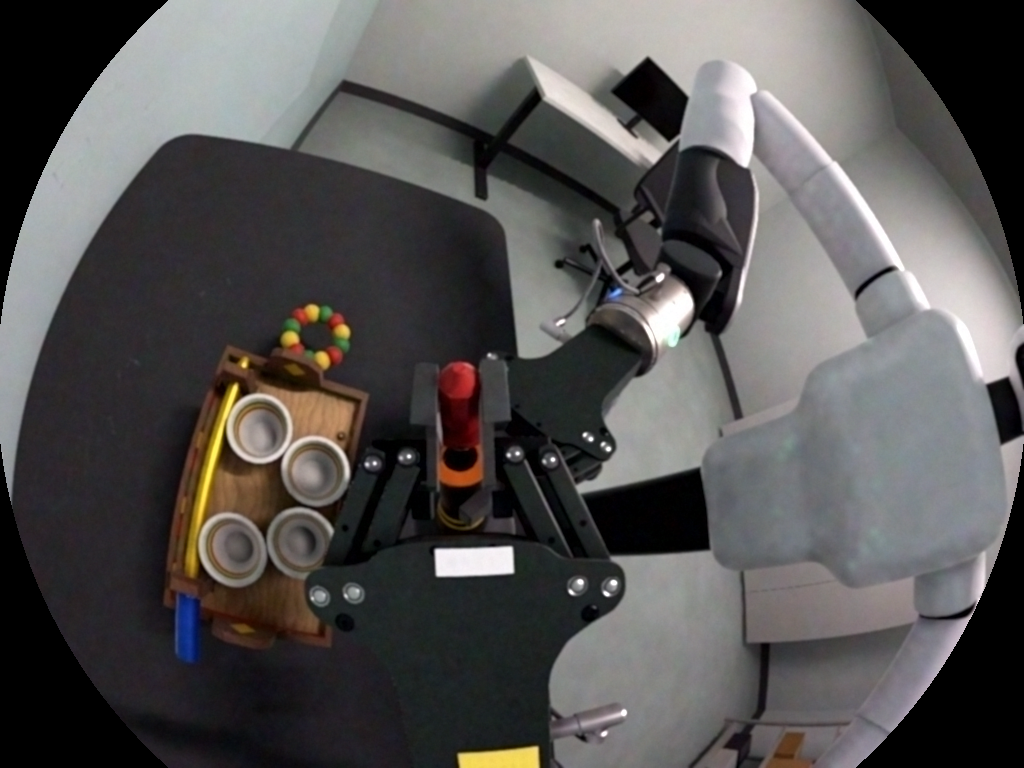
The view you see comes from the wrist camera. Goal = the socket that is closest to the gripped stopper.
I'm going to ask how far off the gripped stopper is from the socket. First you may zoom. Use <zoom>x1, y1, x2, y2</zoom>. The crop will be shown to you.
<zoom>340, 340, 540, 540</zoom>
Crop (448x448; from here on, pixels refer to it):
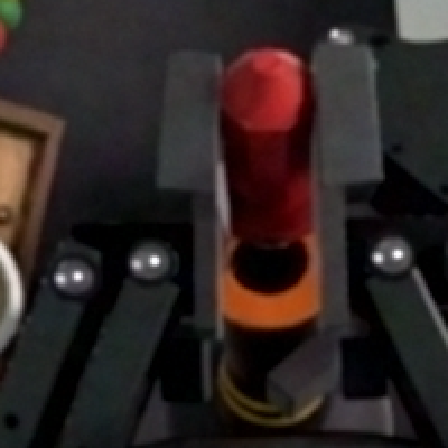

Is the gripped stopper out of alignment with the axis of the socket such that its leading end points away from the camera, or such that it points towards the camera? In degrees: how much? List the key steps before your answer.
Leading end at [269, 217]
30 mm back along its center line: [268, 126]
If it were straight, that would be at [266, 107]
The difference has a component of 17.9 px towards the camera
At about 5.19 px/mm, that's 17.9 / 5.19 = 3.4 mm
Its tail end leans asin(3.4 / 30) = 7° that way, so its leading end points away from the camera
Final answer: 7° away

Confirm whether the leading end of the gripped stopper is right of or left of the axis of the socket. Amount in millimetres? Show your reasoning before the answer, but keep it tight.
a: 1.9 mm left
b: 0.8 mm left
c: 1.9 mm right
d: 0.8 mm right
Leading end at [269, 217], socket at [266, 259]
Gap along the axis ≈ 8.3 mm
Pushed straight in, it lands at [270, 241]
Its miss has a component of 4.5 px right
Scale that way ≈ 5.38 px/mm
Offset = 4.5 / 5.38 = 0.8 mm
Final answer: d

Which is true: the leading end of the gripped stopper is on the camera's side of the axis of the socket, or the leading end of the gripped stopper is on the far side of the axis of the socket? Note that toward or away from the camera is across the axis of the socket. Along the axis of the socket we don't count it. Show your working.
Leading end at [269, 217], socket at [266, 259]
Gap along the axis ≈ 8.3 mm
Pushed straight in, it lands at [270, 241]
Its miss has a component of 16.9 px away from the camera
Scale that way ≈ 4.62 px/mm
Offset = 16.9 / 4.62 = 3.7 mm
Final answer: Far side

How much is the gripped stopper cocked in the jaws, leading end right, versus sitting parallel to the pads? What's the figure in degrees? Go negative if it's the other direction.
0
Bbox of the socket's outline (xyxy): [226, 224, 307, 294]
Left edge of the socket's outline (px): [226, 260]
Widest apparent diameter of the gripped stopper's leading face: 75 px
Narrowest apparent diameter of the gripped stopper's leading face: 66 px
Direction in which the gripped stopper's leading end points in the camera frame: [-0.11, 0.57, 0.81]
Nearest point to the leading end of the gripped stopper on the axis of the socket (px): [265, 235]
